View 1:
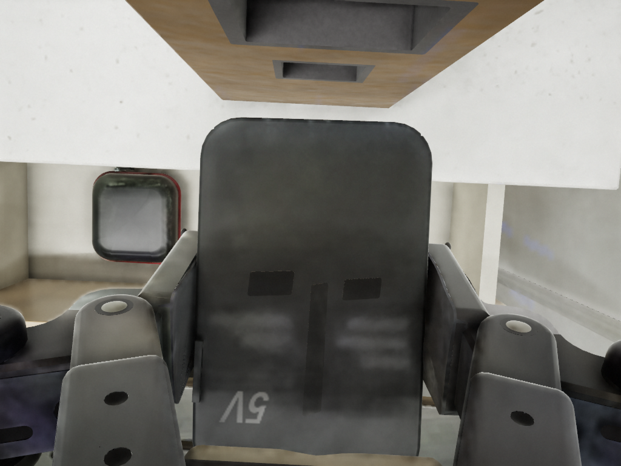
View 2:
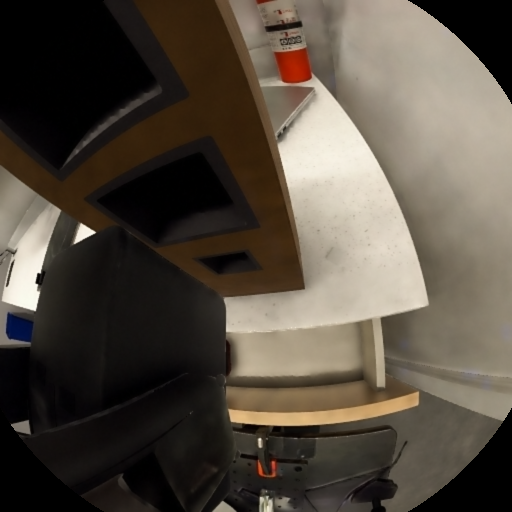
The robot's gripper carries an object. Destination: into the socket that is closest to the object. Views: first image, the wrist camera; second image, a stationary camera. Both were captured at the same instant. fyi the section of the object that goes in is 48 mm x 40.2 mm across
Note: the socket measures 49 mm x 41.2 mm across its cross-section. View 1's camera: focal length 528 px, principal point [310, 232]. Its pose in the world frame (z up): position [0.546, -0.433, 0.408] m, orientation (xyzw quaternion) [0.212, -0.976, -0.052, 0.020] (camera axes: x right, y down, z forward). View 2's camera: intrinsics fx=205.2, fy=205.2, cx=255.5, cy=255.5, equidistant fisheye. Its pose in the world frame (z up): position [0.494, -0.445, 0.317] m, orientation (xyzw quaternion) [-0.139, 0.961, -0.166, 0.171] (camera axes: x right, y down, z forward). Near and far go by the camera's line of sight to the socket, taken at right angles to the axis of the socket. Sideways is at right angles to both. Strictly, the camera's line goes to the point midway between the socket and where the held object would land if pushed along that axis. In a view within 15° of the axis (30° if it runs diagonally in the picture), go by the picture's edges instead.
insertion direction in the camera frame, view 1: [0.04, -0.99, -0.11]
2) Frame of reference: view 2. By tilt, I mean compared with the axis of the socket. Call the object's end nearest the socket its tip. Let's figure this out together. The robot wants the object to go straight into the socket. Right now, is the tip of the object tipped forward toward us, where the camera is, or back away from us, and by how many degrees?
Back away from us, 3 degrees.
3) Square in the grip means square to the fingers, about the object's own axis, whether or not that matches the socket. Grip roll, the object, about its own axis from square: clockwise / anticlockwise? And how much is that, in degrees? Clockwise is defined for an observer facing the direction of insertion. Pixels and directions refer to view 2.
0°
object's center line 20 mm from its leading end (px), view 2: [120, 338]
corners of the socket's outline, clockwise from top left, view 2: [95, 200], [201, 150], [247, 225], [157, 243]
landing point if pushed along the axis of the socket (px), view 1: [323, 14]
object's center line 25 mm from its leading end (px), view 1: [313, 236]
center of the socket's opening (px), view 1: [333, 26]
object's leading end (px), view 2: [131, 271]
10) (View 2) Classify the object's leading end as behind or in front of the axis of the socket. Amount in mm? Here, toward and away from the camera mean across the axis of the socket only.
4.6 mm in front
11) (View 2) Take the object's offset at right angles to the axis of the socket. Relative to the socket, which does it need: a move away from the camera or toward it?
away
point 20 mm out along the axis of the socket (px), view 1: [330, 107]
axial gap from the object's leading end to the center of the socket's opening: 27.5 mm
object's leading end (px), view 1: [318, 132]
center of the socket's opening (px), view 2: [170, 211]
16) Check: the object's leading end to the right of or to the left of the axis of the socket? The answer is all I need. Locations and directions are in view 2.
left
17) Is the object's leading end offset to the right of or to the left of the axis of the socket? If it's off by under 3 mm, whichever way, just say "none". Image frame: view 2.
left
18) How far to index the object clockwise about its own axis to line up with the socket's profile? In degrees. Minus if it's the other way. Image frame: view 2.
1
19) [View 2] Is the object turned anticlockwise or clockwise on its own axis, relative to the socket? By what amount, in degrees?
1° anticlockwise
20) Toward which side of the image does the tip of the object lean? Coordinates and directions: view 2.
Right
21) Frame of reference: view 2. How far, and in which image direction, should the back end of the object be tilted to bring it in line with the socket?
3° to the right
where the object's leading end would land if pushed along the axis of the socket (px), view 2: [148, 198]
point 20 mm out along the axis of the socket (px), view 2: [162, 259]
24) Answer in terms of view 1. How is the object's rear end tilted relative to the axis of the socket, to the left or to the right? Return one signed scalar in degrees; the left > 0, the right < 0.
0
